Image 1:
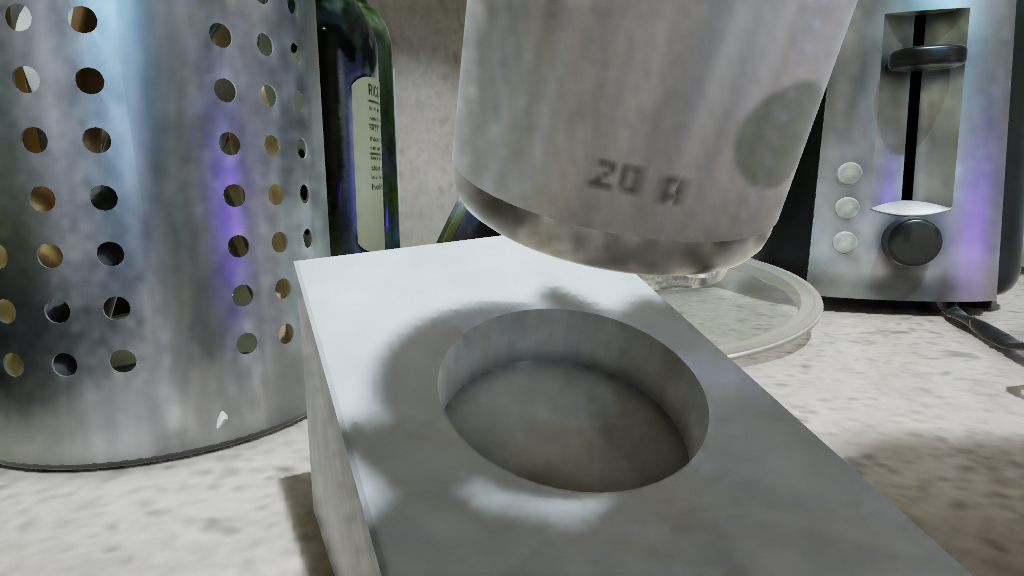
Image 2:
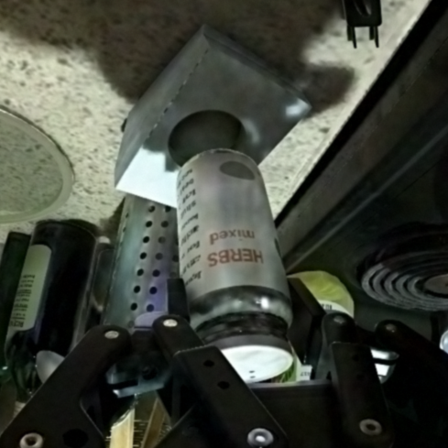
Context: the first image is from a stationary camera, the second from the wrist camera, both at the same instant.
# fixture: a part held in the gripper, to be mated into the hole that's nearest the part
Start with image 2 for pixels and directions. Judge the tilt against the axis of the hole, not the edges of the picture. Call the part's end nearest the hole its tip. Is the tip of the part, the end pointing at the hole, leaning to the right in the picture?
Yes

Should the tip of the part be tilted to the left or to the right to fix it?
The tip should be tilted to the left.

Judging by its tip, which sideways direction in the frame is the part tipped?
Right
